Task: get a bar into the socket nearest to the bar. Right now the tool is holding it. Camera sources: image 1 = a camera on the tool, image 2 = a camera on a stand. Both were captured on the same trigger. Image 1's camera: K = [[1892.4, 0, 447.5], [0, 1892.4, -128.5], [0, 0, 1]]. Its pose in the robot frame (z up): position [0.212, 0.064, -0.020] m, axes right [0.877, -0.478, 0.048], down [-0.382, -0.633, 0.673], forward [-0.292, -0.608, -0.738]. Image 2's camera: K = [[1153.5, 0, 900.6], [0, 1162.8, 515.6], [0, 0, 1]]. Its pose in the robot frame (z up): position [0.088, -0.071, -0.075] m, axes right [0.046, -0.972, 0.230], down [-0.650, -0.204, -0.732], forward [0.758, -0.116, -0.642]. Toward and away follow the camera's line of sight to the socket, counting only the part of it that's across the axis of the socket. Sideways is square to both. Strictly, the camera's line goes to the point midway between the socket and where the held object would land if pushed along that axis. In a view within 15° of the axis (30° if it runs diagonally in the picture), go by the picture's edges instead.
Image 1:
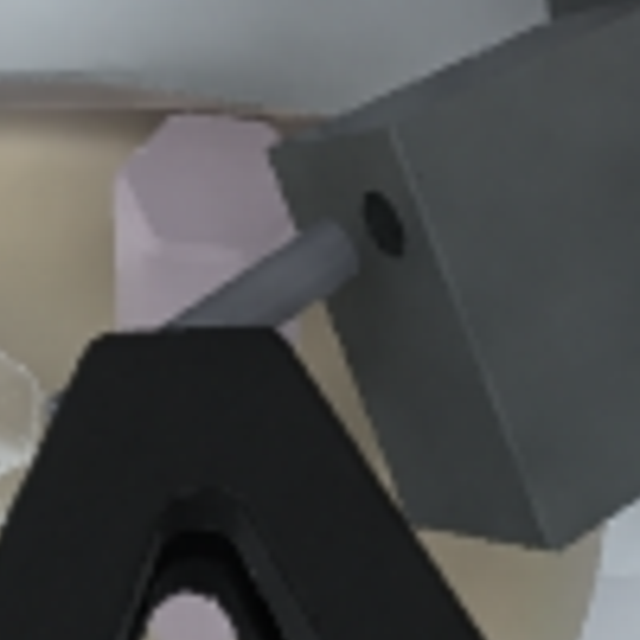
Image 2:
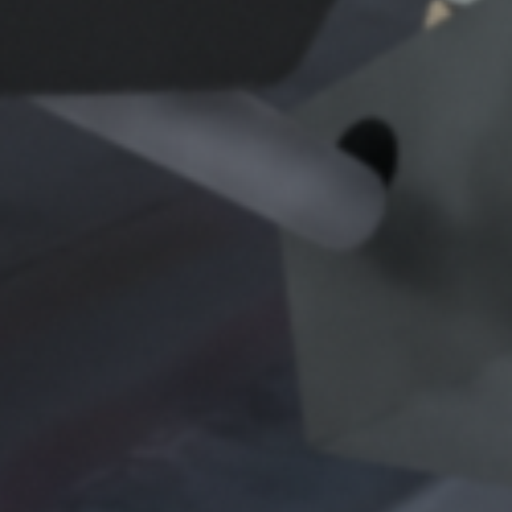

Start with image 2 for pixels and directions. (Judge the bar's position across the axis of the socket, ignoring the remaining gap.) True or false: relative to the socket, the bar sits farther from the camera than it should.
False
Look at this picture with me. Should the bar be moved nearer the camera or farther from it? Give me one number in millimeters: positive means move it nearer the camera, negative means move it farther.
-3 mm
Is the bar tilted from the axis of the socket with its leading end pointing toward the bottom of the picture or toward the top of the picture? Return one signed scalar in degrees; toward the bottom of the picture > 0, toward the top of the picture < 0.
5
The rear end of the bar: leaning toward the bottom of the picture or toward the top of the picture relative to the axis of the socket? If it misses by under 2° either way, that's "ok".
Up
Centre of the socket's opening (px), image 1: (383, 224)
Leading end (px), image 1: (340, 246)
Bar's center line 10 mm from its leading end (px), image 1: (243, 311)
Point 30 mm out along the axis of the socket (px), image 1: (43, 394)
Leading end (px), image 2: (351, 209)
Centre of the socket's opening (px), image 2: (362, 163)
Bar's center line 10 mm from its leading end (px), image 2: (200, 126)
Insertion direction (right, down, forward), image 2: [0.40, 0.11, 0.91]
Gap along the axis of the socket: 2 mm
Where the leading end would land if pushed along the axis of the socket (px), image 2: (381, 221)
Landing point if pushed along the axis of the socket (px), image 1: (361, 235)
